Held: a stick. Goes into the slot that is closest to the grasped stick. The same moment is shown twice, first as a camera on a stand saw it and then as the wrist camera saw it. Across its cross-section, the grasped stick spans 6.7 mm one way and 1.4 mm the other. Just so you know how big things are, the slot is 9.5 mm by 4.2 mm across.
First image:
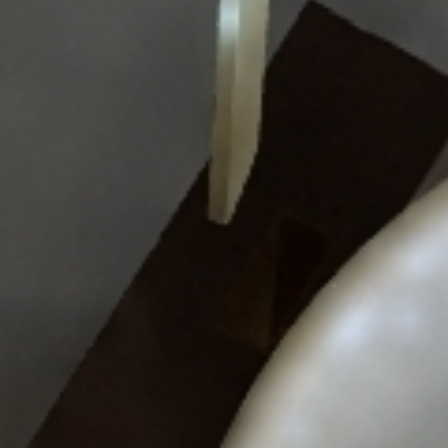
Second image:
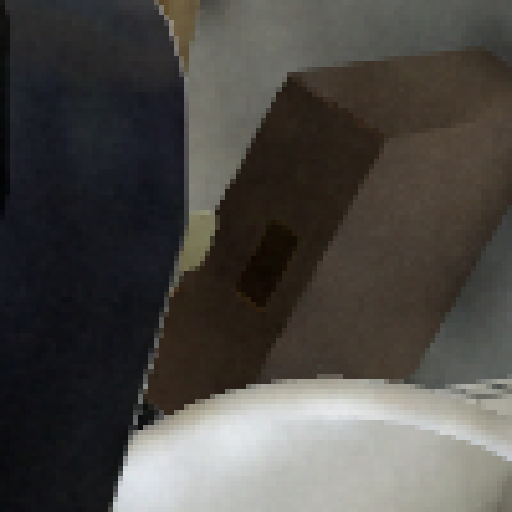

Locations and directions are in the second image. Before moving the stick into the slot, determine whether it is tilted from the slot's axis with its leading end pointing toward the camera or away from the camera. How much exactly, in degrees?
Can't tell exactly from this view: probably between 19.0° toward and 11.0° away. I'd look again from closer, or from another side.
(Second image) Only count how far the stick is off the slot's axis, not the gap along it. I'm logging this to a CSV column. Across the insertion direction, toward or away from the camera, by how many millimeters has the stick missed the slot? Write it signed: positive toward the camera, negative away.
-2.0
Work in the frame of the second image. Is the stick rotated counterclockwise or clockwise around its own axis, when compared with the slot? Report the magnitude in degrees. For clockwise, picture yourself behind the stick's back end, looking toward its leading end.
Counterclockwise, 10.0°
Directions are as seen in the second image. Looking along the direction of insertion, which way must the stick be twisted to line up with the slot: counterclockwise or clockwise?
clockwise
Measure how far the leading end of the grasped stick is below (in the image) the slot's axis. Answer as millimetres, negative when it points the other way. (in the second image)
-4.7
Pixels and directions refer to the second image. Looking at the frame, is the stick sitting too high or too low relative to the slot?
Too high
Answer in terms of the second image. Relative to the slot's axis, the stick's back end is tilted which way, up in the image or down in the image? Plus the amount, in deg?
Hard to tell from this view: somewhere between 4.0° up and 25.0° down. I'd look again from closer, or from another side.
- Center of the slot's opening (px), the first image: (274, 281)
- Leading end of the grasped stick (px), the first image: (232, 188)
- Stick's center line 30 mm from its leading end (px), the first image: (242, 39)
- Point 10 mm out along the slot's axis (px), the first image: (278, 235)
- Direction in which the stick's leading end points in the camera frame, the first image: [0.04, 0.35, 0.93]
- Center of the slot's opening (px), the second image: (267, 264)
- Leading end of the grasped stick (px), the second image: (207, 237)
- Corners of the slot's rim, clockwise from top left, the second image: (271, 219), (301, 239), (263, 309), (234, 289)
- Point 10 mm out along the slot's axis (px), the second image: (227, 275)
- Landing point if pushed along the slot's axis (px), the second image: (242, 228)
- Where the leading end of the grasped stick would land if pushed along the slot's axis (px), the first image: (229, 227)
